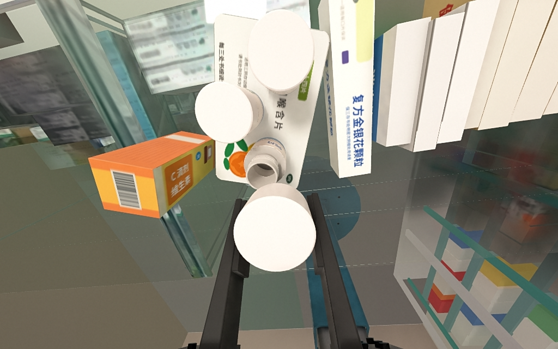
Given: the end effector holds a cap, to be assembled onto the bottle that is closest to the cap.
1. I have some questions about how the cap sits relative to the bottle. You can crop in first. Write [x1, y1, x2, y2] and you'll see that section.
[200, 130, 350, 280]
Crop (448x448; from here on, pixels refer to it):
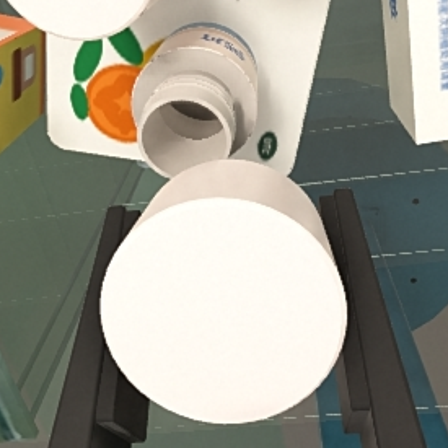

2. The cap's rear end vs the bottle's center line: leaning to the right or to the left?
left

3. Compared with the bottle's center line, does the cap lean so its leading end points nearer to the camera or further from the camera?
further

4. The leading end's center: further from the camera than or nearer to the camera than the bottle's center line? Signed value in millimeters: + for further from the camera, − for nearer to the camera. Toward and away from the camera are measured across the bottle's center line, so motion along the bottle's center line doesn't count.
+6.3

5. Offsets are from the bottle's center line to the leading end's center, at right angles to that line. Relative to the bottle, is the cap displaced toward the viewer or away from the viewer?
Away from the viewer

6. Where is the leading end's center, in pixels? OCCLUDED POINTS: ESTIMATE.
[231, 250]

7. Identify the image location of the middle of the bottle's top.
[184, 140]

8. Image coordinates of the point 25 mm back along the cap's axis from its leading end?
[222, 313]

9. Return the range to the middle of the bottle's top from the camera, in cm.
13.5 cm

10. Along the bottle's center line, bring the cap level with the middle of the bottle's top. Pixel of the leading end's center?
[237, 171]
